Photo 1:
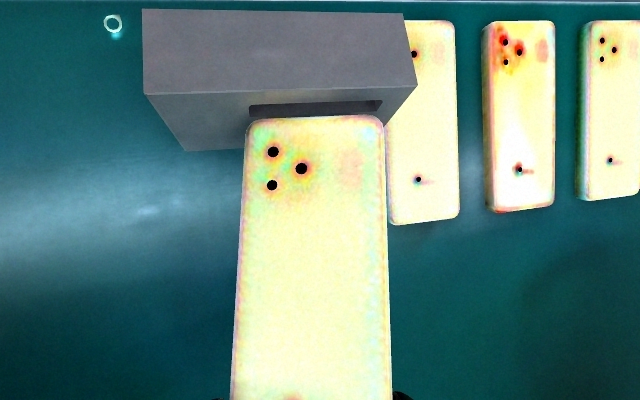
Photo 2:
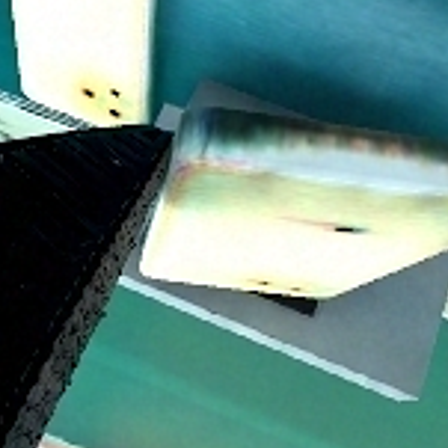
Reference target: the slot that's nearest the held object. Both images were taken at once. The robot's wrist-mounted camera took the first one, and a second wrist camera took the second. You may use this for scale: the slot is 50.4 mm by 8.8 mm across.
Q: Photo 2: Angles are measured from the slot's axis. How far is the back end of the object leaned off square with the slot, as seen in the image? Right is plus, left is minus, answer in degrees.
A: 8.1°

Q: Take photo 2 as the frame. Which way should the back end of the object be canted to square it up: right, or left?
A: It should be canted left.

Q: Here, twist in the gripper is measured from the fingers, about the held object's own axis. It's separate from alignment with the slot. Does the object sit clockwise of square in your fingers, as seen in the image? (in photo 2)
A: No

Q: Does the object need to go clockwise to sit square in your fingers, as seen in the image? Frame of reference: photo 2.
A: Yes

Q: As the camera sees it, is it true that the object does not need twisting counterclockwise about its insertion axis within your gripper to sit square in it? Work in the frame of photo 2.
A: Yes

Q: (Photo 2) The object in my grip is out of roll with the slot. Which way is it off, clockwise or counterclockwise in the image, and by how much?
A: Counterclockwise, by 15.8°.

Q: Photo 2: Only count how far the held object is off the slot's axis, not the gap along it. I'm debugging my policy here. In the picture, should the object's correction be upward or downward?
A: Upward

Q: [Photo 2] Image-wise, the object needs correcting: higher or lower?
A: Higher

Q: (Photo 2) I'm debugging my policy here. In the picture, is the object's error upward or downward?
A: Downward

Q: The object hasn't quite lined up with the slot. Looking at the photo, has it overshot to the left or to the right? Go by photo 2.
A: It has overshot to the right.

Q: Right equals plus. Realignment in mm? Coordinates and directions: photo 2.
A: -1.4 mm
